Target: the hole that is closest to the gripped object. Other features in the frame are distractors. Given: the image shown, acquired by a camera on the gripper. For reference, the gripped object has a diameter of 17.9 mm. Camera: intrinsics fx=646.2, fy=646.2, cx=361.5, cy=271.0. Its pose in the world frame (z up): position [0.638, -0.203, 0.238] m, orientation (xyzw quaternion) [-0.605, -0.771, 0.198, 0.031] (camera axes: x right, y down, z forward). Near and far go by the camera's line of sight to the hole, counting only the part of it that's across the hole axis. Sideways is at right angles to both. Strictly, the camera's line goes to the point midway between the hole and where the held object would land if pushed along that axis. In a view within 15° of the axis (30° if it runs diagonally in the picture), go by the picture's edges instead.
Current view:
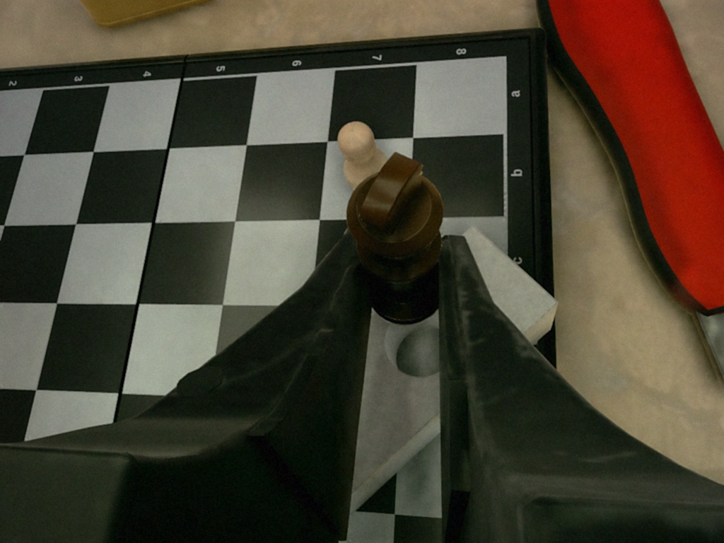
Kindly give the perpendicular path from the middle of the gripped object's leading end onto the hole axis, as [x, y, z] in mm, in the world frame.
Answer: [4.9, 1.7, 0.0]
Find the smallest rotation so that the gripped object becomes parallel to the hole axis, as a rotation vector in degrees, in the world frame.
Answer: [5, 1, 0]
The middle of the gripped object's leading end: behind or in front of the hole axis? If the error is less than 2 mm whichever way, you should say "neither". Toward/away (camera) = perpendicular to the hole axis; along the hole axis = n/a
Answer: Behind
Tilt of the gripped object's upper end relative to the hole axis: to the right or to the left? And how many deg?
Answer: 5° right
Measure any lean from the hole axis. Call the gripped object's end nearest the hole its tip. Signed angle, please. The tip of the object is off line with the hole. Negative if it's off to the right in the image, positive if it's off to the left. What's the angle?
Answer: 5°
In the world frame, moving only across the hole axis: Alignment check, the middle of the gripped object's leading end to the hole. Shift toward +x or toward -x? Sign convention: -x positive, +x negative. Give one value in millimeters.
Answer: -4.9
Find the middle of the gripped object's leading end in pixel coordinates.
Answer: (405, 292)
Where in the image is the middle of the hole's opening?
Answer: (420, 341)
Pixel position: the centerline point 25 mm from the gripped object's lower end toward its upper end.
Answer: (400, 252)
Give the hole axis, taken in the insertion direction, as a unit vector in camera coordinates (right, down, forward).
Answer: [0.19, 0.34, 0.92]
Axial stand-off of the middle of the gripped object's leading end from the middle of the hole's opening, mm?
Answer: 26.9 mm
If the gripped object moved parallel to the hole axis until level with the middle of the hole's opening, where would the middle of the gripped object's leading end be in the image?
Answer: (418, 322)
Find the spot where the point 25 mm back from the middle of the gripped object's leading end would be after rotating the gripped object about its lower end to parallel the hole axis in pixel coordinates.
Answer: (389, 253)
